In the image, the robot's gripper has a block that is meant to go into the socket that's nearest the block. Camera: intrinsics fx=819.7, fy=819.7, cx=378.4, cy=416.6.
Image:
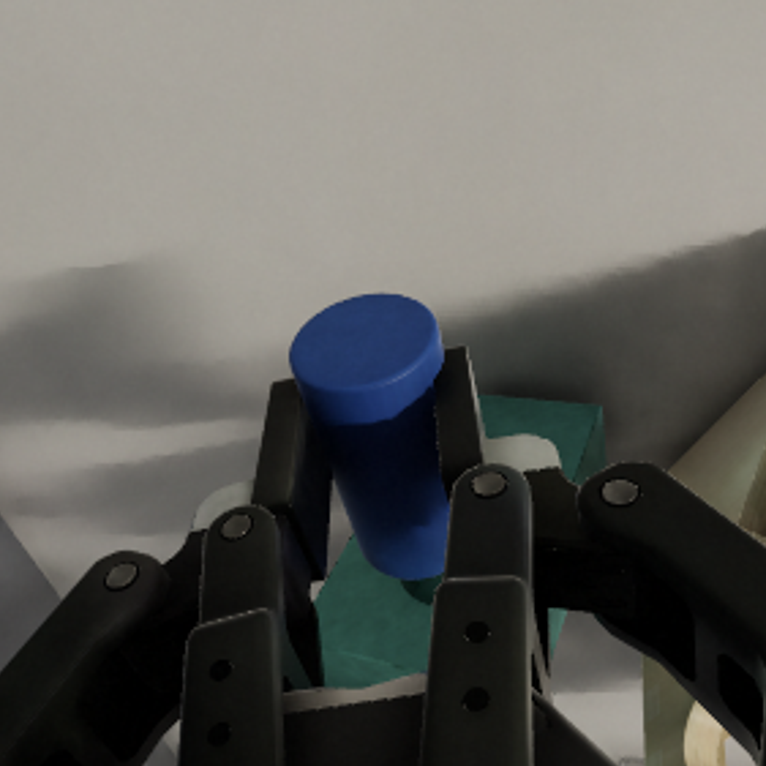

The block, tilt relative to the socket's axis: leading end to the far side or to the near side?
Far side
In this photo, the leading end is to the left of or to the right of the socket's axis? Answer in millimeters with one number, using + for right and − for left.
-6.7
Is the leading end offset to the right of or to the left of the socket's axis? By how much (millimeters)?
6.7 mm left
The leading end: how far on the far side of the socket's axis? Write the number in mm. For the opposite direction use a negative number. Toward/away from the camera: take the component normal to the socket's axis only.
-7.0
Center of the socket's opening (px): (454, 560)
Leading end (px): (418, 530)
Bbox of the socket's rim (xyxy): [398, 517, 513, 608]
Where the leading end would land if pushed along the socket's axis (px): (435, 587)
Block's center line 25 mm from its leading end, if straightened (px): (396, 453)
